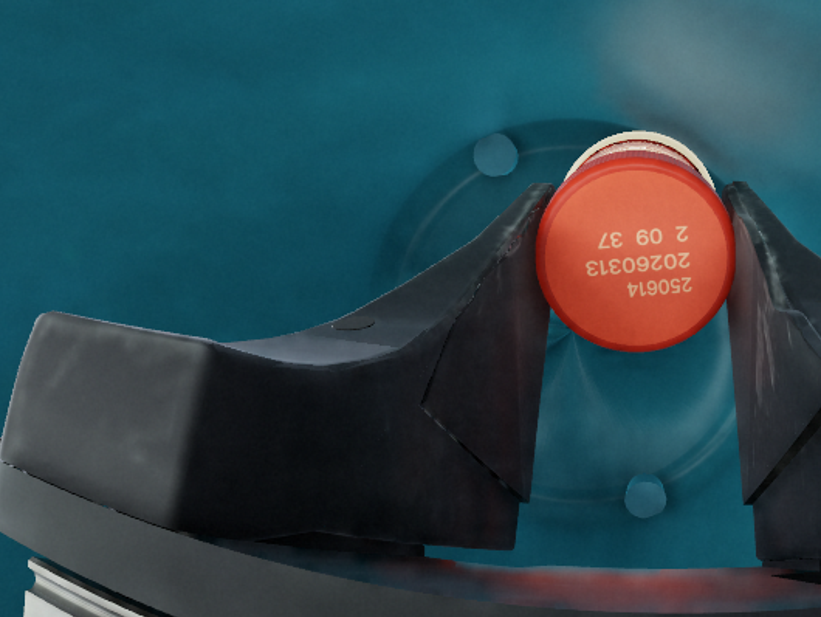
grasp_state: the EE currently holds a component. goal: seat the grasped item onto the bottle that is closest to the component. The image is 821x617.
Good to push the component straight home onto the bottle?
Not yet. Tilt the component's tail end 12° toward the top of the picture, pivoting on its leading end. Move the component 0.0060 m toward the top of the picture. Then push it straight on.
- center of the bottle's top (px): (636, 215)
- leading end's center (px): (635, 245)
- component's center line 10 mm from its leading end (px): (636, 258)
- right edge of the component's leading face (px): (731, 245)
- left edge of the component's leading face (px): (540, 245)
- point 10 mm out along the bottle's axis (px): (636, 216)
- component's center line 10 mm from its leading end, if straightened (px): (635, 248)
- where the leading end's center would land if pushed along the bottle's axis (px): (636, 240)
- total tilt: 12°
